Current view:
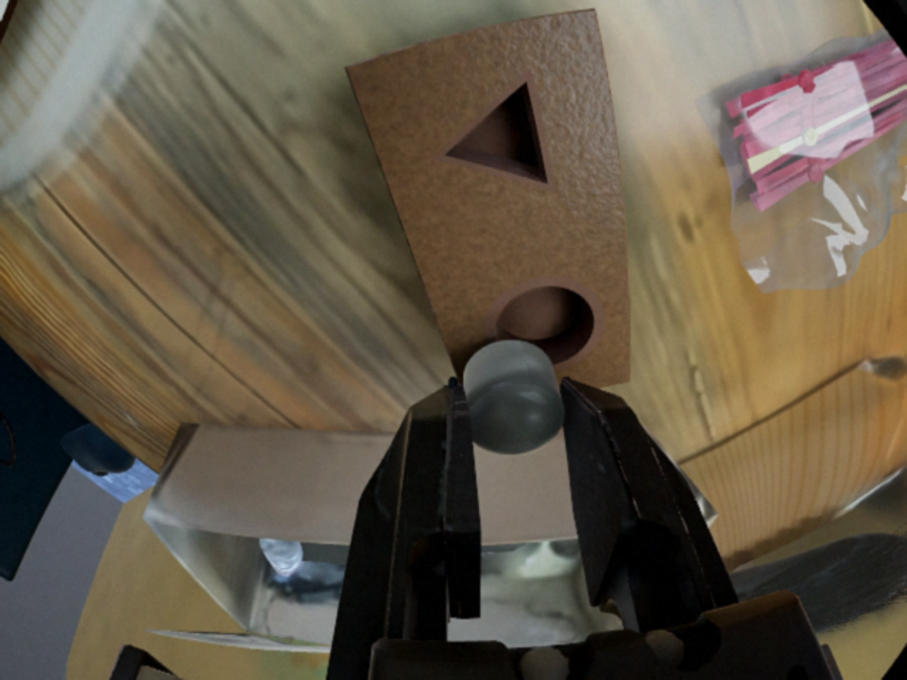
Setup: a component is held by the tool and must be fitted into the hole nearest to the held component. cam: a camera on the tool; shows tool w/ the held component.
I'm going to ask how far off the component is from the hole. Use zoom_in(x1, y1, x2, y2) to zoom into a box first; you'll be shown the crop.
zoom_in(350, 220, 610, 480)
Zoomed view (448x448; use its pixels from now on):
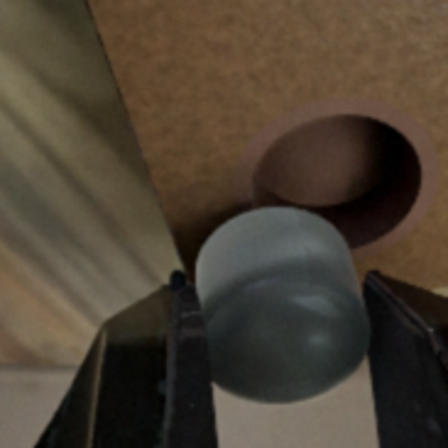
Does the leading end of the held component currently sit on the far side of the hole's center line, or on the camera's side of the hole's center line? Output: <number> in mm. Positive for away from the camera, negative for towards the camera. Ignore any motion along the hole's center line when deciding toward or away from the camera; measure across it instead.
10
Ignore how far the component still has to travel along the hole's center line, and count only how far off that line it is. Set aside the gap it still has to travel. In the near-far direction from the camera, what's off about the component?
It's too far from the camera.
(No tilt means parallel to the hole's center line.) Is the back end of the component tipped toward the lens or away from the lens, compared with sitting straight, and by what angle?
Toward the lens, 7°
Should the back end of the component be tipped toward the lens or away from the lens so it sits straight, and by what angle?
Away from the lens, 7°
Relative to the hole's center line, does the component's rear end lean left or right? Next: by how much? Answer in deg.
right, 1°
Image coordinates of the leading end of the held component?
(273, 270)
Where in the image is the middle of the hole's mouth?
(337, 188)
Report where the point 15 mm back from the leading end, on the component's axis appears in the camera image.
(283, 342)
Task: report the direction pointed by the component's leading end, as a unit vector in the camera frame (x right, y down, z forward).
[0.02, -0.53, 0.85]
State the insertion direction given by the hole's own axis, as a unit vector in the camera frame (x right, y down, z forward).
[0.01, -0.63, 0.78]
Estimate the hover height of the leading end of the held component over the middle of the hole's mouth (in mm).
4 mm
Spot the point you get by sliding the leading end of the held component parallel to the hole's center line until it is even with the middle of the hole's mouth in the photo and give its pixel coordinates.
(271, 252)
